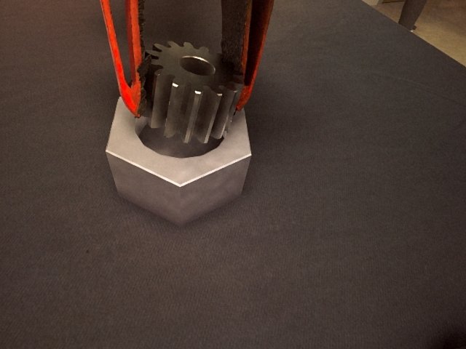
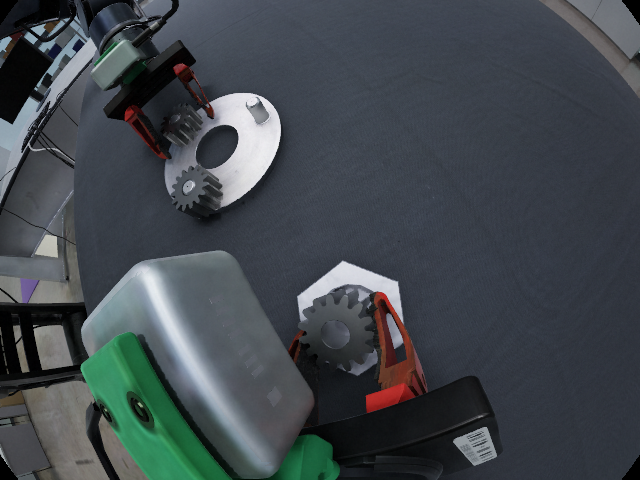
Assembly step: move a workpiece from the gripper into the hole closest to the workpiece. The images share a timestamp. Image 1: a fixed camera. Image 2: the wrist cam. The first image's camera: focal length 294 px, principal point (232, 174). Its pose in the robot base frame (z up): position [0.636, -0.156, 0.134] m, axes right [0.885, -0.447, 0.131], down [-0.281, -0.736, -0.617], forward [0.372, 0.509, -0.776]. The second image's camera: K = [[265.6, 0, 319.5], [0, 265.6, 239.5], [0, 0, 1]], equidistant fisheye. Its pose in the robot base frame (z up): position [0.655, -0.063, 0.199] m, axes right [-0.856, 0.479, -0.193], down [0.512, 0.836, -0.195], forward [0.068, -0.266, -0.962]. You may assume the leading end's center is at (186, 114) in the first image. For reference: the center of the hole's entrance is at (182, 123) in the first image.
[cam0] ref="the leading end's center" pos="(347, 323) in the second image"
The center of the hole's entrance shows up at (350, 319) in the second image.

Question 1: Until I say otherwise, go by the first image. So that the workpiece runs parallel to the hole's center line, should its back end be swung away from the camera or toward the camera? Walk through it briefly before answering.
Leading end at (186, 114)
20 mm back along its center line: (194, 76)
If it were straight, that would be at (186, 77)
The difference has a component of 2.5 px away from the camera
At about 1.37 px/mm, that's 2.5 / 1.37 = 1.8 mm
Its back end leans asin(1.8 / 20) = 5° that way, so its leading end points toward the camera
Answer: Toward

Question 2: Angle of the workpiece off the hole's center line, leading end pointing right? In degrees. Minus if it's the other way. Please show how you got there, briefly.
Leading end at (186, 114)
20 mm back along its center line: (194, 76)
If it were straight, that would be at (186, 77)
The difference has a component of 8.2 px right
At about 2.36 px/mm, that's 8.2 / 2.36 = 3.5 mm
Its back end leans asin(3.5 / 20) = 10° that way, so its leading end points left
Answer: -10
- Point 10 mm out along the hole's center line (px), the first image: (182, 107)
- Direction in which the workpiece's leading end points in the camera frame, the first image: [-0.29, 0.68, 0.68]
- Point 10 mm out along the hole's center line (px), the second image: (349, 321)
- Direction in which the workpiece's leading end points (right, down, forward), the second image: [0.34, 0.07, 0.94]
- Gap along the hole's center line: 4.5 mm
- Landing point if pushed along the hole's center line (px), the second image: (348, 322)
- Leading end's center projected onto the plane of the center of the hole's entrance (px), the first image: (186, 121)

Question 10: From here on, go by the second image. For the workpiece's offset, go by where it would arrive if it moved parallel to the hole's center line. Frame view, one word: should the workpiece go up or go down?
up

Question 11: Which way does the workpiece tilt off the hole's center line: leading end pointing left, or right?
Right
